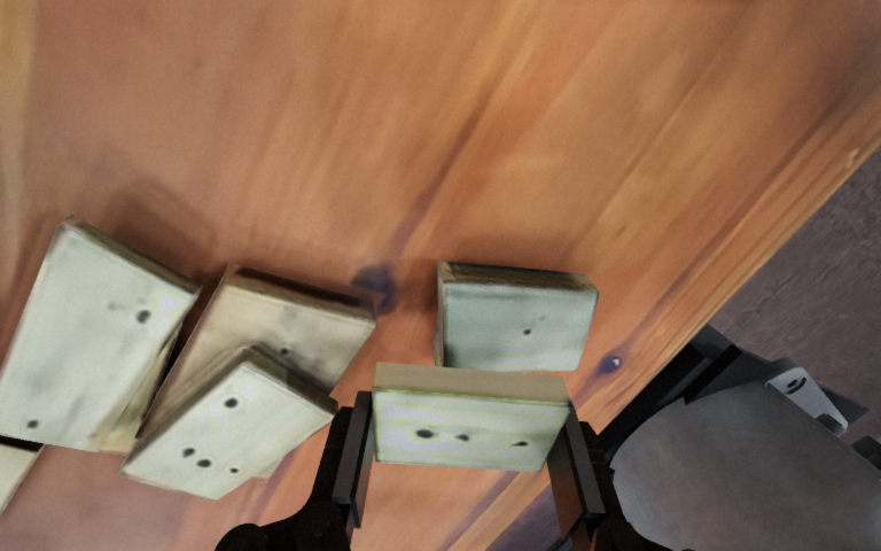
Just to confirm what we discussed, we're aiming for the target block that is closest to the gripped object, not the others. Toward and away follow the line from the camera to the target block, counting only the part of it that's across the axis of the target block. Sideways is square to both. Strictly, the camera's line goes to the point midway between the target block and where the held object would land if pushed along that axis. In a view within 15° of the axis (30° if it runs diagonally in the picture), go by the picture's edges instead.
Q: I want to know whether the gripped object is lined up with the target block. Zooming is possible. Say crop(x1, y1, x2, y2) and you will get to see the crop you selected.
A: crop(240, 61, 730, 551)
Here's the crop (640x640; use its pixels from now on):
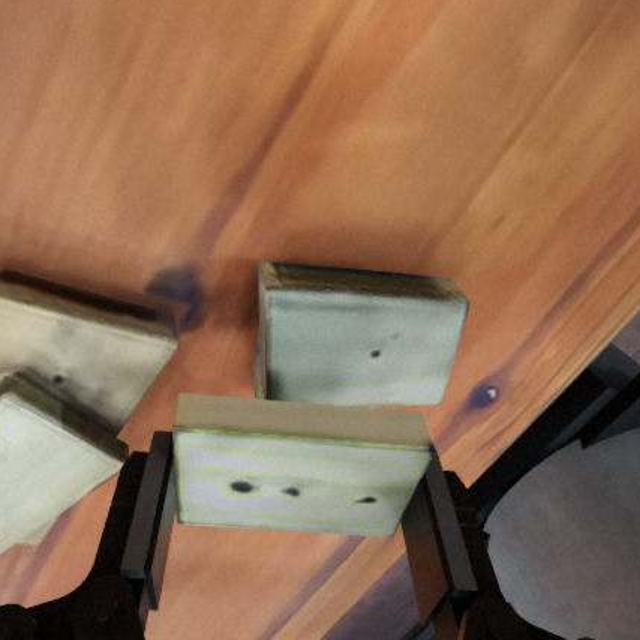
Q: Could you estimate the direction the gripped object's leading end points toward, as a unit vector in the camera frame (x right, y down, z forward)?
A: [0.03, -0.61, 0.80]
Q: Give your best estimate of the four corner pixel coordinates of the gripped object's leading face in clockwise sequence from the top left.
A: (175, 391), (426, 409), (385, 503), (180, 489)
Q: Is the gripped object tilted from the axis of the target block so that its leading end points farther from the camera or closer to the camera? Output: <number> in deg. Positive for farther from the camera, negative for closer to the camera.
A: -1
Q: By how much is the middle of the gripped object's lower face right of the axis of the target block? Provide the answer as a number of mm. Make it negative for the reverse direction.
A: -32.8
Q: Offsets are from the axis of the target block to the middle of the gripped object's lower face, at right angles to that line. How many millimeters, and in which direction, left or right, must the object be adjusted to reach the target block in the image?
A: 32.8 mm, right
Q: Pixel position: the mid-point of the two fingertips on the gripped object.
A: (292, 459)
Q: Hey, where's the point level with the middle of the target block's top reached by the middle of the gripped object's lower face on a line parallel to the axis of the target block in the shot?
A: (273, 396)
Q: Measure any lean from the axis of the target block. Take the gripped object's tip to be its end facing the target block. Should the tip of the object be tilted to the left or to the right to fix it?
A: The tip should be tilted to the left.
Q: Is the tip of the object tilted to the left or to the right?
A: The tip is tilted to the right.
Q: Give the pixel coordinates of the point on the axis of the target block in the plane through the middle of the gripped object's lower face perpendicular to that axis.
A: (396, 405)
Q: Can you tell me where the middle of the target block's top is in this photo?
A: (365, 353)
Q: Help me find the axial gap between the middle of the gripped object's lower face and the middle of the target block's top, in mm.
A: 23.2 mm
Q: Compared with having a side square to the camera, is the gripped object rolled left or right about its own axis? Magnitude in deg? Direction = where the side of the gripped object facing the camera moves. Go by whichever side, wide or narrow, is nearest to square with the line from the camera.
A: right, 7°
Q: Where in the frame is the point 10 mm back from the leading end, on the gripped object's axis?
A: (292, 486)
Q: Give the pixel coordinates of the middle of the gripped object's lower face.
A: (291, 453)
